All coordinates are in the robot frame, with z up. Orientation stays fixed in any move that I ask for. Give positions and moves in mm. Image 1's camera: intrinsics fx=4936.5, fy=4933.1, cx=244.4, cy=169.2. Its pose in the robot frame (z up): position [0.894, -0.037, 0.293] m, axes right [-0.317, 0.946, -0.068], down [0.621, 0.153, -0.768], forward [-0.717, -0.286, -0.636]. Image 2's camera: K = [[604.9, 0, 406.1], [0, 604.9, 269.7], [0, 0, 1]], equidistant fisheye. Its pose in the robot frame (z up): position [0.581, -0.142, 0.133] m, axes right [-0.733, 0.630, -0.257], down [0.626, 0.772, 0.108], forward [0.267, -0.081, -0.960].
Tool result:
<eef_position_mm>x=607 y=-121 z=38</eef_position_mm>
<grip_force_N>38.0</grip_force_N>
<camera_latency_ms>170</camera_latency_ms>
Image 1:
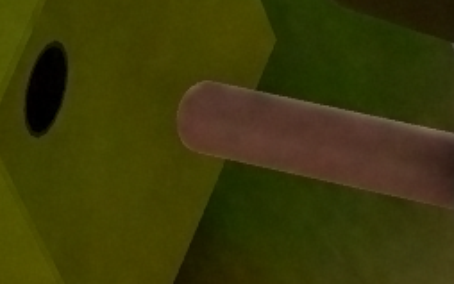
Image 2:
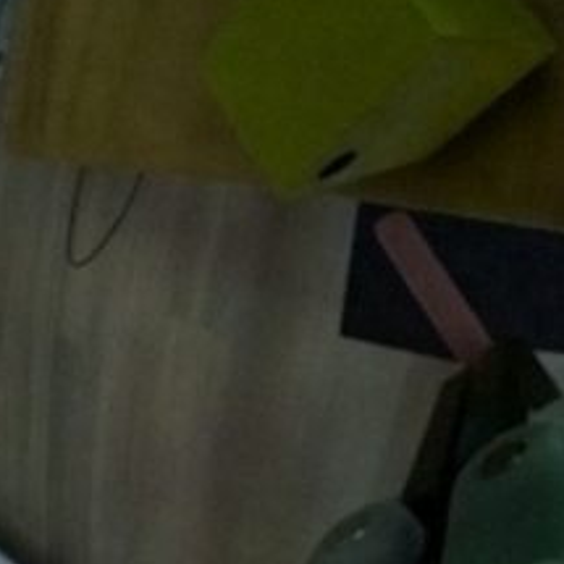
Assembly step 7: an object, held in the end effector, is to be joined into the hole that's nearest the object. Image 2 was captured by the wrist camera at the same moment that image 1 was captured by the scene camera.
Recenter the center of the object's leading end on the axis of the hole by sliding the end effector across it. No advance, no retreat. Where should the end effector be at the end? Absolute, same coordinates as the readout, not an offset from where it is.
x=609 y=-121 z=39
